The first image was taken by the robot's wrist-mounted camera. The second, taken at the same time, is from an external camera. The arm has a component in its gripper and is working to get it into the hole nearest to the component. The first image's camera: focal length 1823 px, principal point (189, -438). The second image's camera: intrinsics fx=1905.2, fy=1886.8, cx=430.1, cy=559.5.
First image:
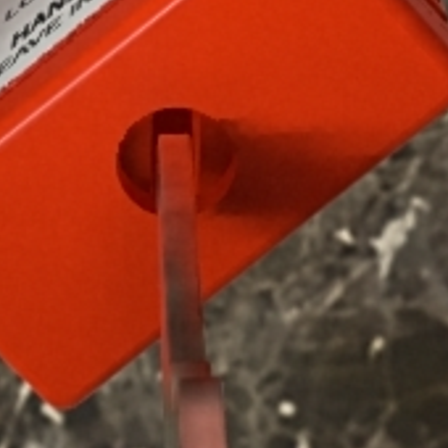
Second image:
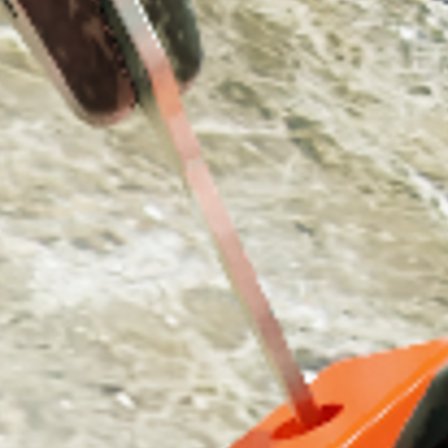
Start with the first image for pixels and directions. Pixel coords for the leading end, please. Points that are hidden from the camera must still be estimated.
(172, 159)
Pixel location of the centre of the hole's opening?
(176, 162)
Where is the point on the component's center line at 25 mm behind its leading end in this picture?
(185, 401)
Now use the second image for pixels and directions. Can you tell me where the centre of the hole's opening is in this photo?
(306, 421)
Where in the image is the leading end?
(309, 420)
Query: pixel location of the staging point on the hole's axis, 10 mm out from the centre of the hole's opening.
(267, 336)
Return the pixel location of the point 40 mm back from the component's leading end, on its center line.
(139, 61)
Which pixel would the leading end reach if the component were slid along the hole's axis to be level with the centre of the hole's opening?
(309, 421)
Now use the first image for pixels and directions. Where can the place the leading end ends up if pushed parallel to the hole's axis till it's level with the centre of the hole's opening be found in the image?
(172, 158)
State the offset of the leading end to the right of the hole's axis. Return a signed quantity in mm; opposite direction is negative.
0
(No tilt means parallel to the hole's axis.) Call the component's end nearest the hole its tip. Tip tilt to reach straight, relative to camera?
2° away from the camera.
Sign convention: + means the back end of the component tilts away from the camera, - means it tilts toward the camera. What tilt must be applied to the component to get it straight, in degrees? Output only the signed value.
-2
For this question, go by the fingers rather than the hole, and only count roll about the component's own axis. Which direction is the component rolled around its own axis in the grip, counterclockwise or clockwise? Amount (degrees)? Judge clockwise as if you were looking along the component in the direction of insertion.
0°
